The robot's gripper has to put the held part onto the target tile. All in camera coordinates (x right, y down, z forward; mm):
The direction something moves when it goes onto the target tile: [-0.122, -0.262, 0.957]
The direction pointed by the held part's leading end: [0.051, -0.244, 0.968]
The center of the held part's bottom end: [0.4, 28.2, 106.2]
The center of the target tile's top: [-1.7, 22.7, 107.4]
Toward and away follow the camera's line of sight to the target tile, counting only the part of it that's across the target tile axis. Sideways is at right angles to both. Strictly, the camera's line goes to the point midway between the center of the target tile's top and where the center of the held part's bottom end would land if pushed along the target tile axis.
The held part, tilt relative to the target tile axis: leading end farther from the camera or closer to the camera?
farther
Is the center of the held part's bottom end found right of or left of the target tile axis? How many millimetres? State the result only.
0.7 mm right
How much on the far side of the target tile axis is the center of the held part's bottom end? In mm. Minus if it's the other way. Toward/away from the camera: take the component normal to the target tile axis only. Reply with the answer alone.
5.2
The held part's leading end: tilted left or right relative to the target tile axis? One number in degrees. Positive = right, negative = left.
9.5
